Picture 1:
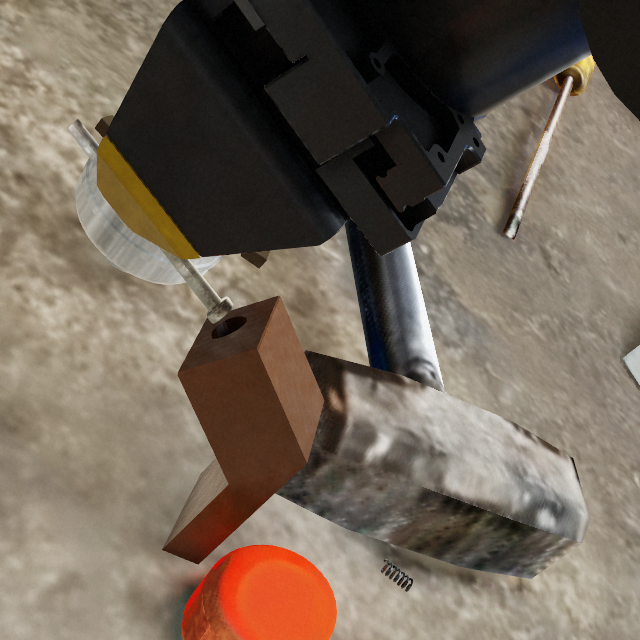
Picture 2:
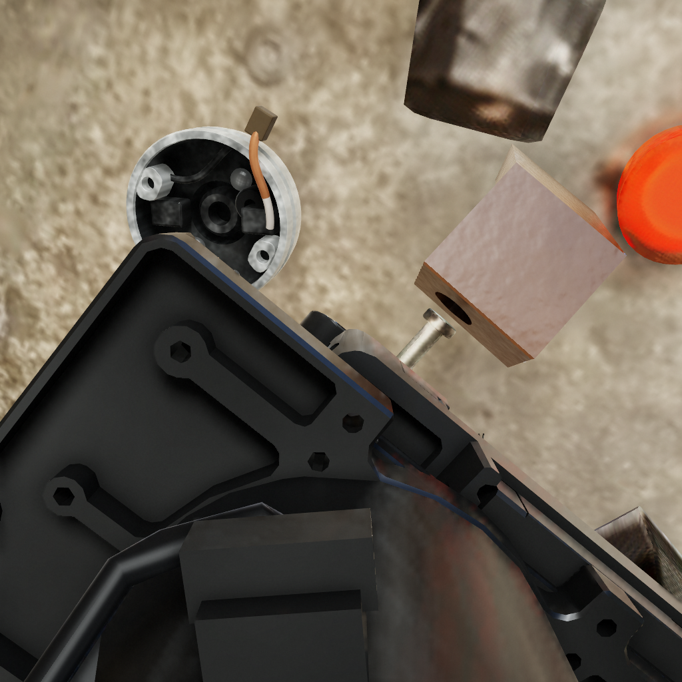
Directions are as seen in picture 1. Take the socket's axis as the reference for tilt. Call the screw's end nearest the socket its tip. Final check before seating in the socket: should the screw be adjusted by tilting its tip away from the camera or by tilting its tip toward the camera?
It should be adjusted by tilting its tip 5° away from the camera.
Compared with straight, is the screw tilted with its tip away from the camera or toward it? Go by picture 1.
It's tilted with its tip toward the camera.
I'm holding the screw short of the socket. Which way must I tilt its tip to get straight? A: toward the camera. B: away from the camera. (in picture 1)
B
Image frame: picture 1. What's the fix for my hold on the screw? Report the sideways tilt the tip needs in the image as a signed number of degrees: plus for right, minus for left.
-14°
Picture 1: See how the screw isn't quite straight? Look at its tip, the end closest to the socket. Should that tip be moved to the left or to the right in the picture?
Left
